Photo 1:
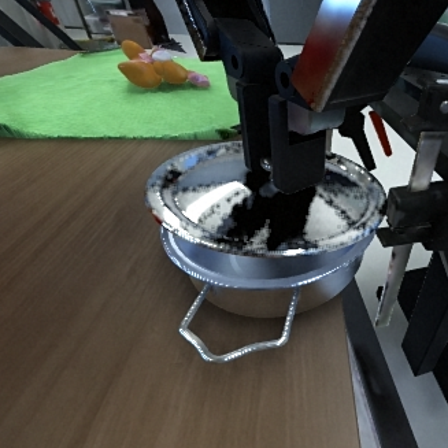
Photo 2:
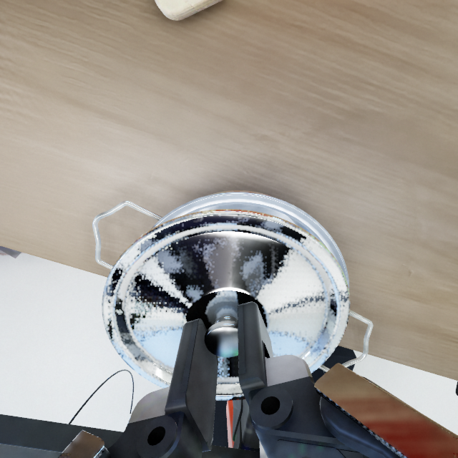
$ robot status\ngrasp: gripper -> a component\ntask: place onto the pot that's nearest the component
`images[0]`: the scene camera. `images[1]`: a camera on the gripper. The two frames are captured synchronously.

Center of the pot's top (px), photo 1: (279, 203)
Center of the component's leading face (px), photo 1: (280, 187)
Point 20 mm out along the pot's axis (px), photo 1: (276, 167)
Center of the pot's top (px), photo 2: (237, 300)
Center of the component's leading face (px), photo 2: (226, 316)
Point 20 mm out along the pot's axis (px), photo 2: (236, 329)
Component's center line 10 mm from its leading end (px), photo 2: (227, 335)
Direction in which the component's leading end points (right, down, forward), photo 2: [-0.02, -0.46, 0.89]
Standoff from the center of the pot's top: 12.2 mm
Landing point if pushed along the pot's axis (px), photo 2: (228, 300)
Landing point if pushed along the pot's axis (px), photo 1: (281, 208)
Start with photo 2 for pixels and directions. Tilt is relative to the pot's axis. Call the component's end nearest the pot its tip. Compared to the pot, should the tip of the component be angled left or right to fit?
Right.
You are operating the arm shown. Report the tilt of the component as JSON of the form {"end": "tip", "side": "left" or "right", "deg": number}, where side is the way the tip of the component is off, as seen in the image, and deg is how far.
{"end": "tip", "side": "left", "deg": 4}
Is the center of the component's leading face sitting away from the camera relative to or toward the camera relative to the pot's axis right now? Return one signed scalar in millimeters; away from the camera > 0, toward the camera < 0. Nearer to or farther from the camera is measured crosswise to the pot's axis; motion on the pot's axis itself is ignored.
0.3
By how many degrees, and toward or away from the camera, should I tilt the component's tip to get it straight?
7 degrees, away from the camera.
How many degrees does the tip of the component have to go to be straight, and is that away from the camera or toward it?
7°, away from the camera
